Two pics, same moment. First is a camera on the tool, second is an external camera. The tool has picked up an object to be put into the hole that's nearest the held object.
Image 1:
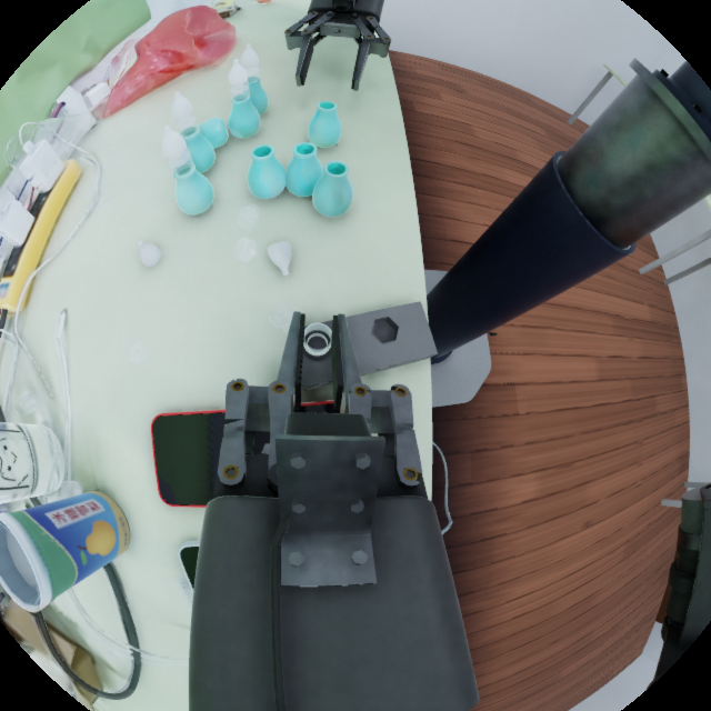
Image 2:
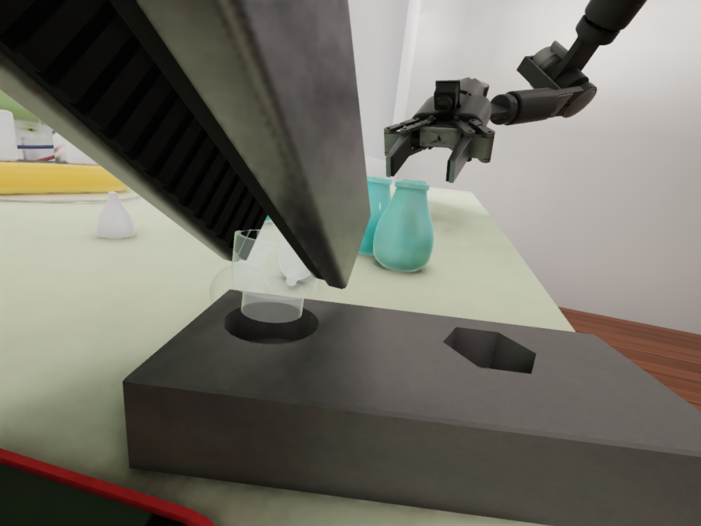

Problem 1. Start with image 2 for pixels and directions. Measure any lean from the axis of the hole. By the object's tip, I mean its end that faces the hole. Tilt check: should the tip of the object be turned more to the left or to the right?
right
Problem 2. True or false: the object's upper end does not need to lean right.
true
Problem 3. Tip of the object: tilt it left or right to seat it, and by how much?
Right by 3°
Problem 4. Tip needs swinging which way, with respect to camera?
Away from the camera.
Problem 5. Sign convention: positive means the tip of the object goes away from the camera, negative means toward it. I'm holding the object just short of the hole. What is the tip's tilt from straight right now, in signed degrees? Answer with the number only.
-4
